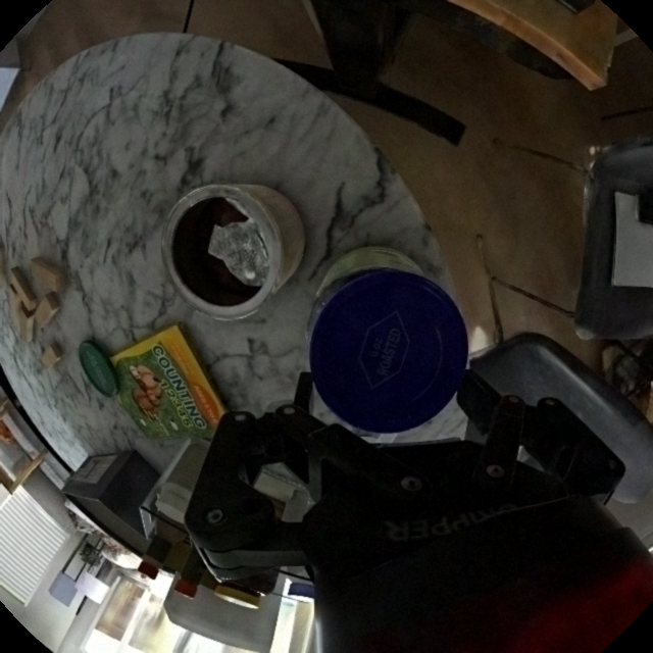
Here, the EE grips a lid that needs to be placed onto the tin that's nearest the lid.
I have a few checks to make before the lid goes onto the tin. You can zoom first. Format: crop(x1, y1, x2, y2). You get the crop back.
crop(270, 160, 570, 460)
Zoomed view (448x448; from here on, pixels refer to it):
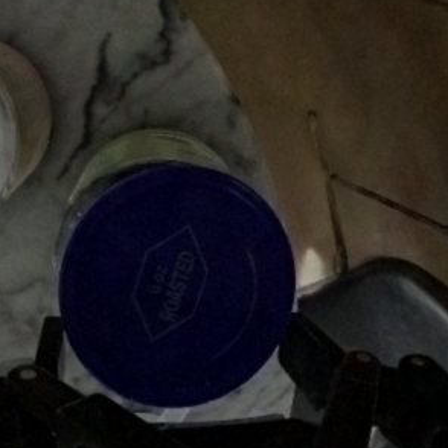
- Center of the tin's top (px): [158, 265]
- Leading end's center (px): [181, 289]
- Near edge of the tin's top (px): [149, 158]
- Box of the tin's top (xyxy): [51, 159, 264, 350]
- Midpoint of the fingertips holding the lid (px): [171, 324]
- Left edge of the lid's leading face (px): [58, 300]
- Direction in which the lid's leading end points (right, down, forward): [-0.04, -0.07, 1.00]
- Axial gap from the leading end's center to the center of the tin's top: 18.0 mm
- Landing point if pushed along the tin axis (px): [178, 266]
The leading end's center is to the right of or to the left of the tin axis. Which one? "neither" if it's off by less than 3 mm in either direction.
Right
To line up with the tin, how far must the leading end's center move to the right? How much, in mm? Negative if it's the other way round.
-8.2
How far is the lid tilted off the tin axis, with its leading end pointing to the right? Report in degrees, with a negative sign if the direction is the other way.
-13
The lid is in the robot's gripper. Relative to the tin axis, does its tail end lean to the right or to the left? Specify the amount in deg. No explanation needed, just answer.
13° right
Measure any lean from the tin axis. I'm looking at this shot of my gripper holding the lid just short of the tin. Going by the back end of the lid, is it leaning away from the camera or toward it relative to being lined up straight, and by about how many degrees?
Toward the camera, 20°
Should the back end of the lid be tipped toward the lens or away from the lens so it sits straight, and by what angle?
Away from the lens, 20°
